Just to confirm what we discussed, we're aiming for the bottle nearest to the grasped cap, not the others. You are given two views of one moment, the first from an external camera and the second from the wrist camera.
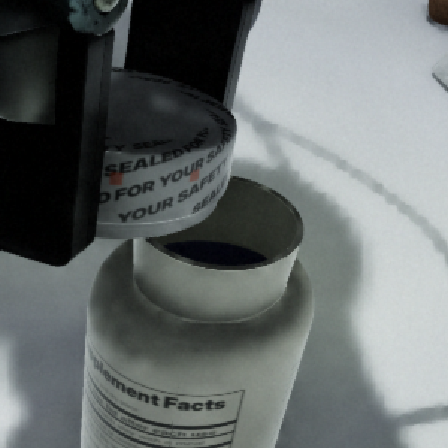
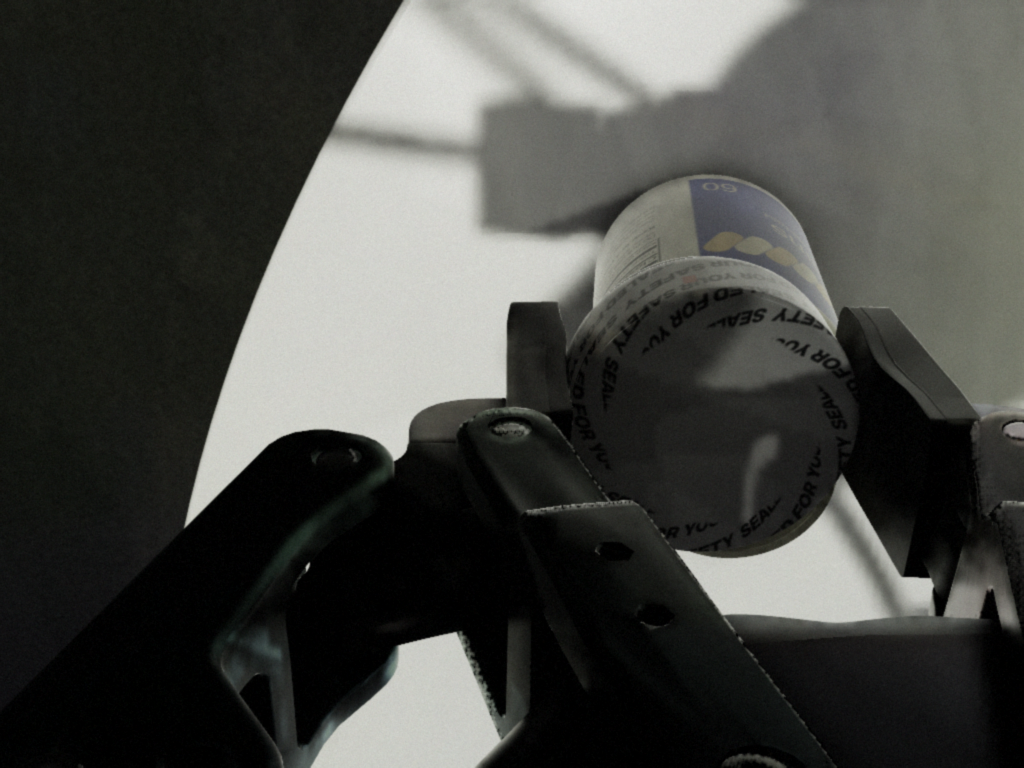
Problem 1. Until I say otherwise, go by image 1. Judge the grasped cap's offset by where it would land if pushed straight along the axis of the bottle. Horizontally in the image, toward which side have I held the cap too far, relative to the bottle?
The left.
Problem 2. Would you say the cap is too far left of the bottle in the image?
Yes
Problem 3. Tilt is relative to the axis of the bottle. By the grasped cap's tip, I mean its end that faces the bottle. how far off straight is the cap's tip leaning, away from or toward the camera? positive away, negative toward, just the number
-6°
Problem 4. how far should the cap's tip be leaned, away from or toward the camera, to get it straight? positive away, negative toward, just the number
+6°
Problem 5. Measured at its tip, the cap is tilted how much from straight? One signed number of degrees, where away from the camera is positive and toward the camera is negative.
-6°
